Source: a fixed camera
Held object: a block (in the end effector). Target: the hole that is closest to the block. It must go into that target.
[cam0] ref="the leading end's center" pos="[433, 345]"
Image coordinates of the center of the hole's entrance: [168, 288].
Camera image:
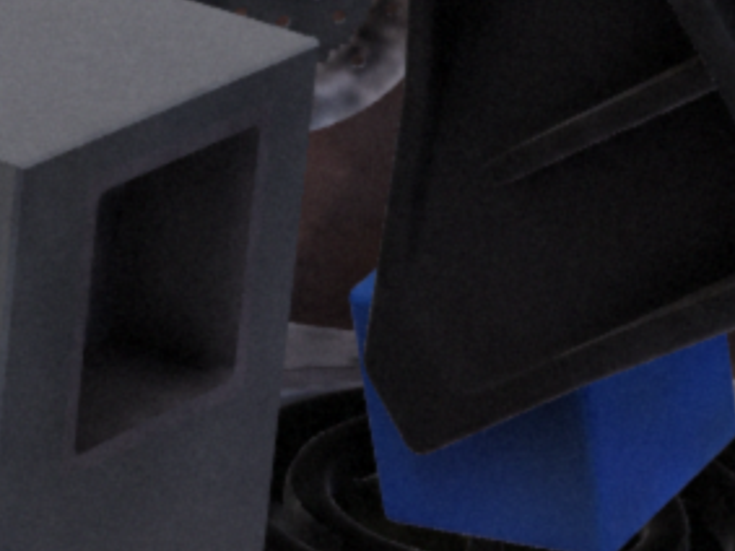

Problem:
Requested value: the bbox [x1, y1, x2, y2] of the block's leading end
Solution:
[342, 169, 519, 523]

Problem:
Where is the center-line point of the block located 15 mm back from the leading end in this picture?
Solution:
[549, 364]

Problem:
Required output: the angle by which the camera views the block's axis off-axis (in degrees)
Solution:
59

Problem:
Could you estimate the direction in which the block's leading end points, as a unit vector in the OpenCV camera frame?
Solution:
[-0.82, -0.13, 0.55]

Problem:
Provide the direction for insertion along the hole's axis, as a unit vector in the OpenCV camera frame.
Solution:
[-0.83, -0.28, 0.49]

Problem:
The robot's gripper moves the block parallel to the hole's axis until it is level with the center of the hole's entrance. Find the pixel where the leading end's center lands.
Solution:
[170, 259]

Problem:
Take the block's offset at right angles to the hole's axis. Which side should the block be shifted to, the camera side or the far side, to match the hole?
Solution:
The far side, 1.6 mm.

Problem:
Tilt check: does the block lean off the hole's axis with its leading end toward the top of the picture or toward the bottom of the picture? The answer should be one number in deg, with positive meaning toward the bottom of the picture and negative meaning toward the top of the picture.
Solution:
8

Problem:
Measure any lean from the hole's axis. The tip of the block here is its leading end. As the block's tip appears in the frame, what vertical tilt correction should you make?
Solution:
Tip tilted up

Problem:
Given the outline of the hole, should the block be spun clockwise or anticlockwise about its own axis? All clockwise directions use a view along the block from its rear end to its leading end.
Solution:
clockwise

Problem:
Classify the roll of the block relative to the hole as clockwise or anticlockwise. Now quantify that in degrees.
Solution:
12 degrees anticlockwise

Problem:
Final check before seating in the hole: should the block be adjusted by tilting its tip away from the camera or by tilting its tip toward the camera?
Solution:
It should be adjusted by tilting its tip 5° toward the camera.

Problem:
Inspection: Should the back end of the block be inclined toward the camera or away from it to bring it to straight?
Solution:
The back end should be inclined 5° away from the camera.

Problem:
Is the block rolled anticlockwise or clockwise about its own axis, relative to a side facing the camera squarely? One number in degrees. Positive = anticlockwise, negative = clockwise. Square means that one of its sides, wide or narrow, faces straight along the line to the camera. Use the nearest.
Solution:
32
